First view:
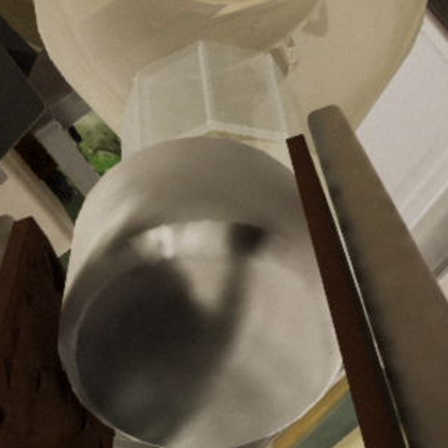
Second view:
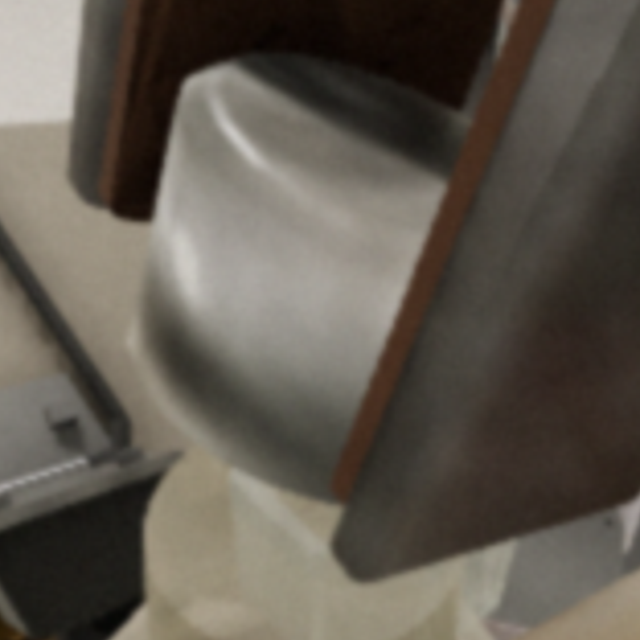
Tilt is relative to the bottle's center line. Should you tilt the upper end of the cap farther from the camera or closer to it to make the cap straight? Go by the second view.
closer
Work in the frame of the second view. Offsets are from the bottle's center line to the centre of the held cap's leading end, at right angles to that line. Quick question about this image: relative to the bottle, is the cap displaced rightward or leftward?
It's displaced leftward.
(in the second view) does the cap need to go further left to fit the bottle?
no
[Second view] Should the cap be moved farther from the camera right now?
No
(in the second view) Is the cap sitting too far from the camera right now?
Yes
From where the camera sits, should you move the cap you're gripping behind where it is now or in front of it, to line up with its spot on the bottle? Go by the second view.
In front
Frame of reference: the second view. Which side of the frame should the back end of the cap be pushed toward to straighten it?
Left
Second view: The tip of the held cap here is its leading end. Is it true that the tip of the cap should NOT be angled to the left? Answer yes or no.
yes
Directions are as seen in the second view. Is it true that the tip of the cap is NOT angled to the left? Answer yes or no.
no
